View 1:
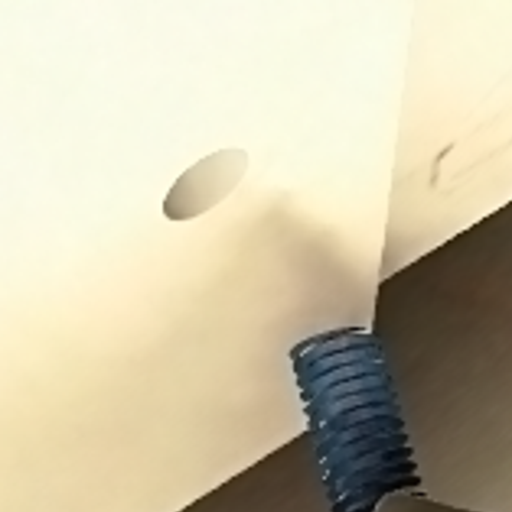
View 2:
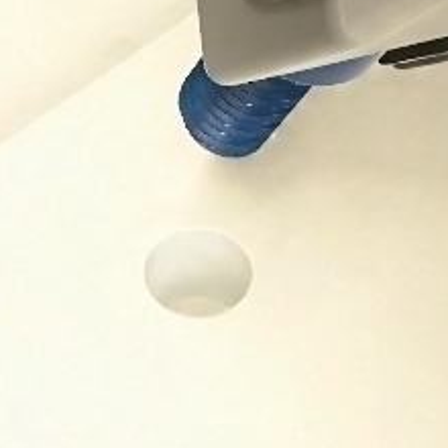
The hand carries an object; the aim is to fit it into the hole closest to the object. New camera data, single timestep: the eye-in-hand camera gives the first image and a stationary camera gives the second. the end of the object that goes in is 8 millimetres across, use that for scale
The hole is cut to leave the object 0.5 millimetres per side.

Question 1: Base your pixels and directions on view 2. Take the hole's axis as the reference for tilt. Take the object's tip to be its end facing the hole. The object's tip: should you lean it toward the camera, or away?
toward
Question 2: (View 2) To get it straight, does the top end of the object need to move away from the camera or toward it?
Away
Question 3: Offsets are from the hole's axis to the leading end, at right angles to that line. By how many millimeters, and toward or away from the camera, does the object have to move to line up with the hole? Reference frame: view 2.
3.2 mm toward the camera.
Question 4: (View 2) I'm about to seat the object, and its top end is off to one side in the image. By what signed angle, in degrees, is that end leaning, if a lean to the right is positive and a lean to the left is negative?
19°
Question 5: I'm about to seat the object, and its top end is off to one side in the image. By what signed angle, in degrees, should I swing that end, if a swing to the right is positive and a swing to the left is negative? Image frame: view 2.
-19°
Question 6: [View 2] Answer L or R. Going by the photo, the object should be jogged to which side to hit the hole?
L
